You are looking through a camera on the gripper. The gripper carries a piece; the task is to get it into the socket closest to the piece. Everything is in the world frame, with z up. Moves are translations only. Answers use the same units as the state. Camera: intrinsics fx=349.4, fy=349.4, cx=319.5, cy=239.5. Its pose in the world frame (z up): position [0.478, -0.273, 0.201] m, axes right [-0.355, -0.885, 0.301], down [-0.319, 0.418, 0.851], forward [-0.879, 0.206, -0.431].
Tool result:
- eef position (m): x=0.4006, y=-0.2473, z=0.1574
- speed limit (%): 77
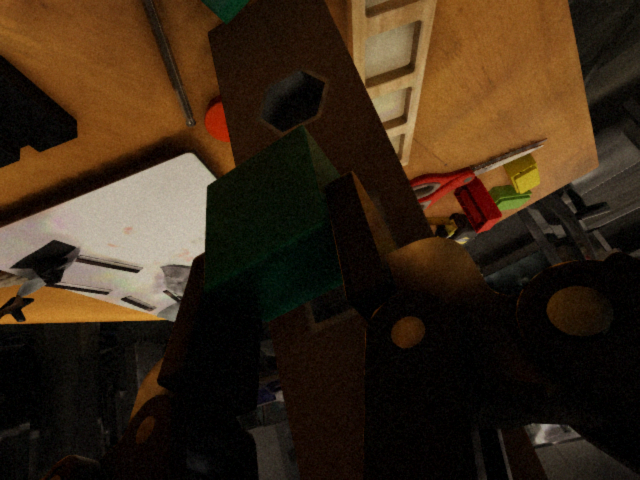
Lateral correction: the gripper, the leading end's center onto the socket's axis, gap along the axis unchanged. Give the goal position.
x=0.4006, y=-0.2513, z=0.1549
